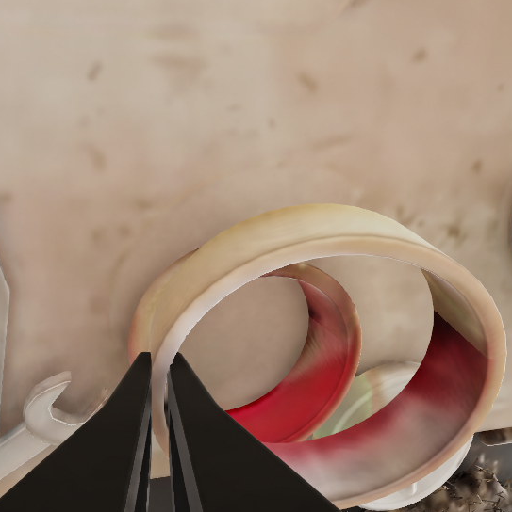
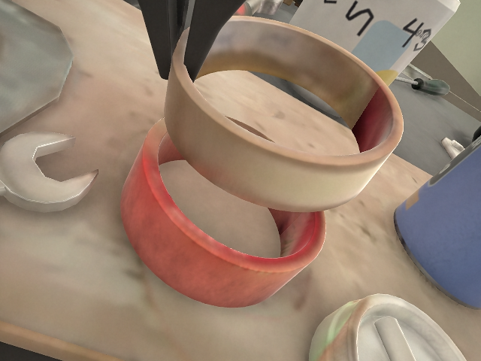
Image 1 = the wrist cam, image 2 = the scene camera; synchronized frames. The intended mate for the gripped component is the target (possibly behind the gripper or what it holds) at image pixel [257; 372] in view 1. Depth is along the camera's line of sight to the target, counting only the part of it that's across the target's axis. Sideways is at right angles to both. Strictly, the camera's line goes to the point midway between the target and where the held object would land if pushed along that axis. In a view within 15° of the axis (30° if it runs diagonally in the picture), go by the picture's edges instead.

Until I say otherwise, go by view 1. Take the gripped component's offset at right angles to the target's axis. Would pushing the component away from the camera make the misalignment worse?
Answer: No
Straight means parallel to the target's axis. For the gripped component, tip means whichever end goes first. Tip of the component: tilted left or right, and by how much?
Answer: Right by 13.7°
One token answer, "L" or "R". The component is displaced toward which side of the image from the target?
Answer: R
